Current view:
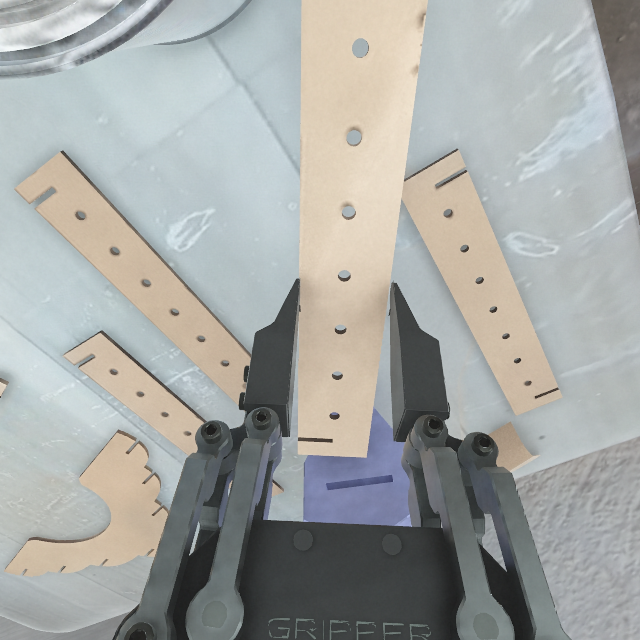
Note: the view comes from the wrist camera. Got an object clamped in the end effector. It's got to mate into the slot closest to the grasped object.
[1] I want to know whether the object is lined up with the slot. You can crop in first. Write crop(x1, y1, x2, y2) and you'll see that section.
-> crop(180, 230, 500, 550)
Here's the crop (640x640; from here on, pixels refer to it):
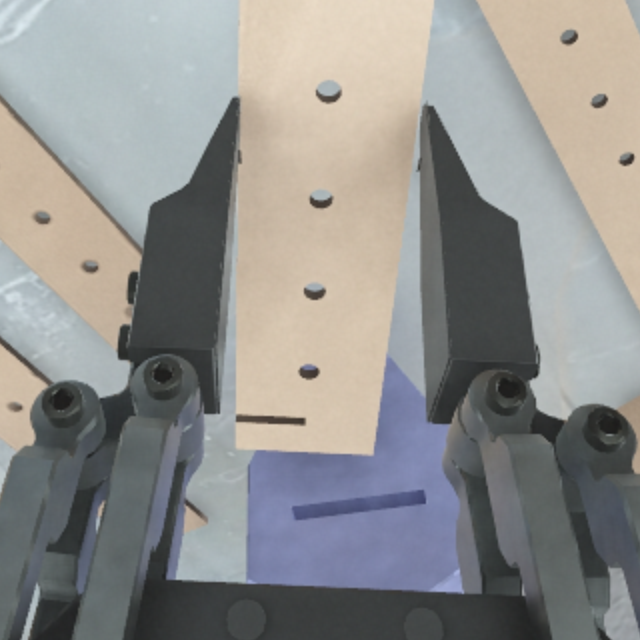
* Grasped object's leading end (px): (304, 447)
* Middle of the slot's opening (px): (358, 505)
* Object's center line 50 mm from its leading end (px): (315, 294)
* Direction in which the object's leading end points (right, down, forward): [-0.03, 0.84, 0.54]
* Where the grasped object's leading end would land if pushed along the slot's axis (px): (319, 506)
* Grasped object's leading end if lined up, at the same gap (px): (345, 445)
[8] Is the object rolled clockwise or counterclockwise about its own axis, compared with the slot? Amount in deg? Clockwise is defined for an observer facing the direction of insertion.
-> Clockwise, 3°
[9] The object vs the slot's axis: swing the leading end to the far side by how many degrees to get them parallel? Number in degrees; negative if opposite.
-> 1
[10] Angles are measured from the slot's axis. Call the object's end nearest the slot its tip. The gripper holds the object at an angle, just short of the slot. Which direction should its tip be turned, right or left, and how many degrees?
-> Right, 12 degrees
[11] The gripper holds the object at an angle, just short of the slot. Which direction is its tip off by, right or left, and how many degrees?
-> Left, 12 degrees
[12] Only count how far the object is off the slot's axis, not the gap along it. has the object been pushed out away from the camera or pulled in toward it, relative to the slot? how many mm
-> pushed out away from the camera, 2.4 mm
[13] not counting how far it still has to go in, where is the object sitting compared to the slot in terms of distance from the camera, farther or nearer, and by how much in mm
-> farther, 2.4 mm
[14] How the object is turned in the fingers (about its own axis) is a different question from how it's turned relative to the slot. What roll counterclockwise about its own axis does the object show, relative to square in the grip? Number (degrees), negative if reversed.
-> 0
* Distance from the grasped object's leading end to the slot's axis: 10.5 mm
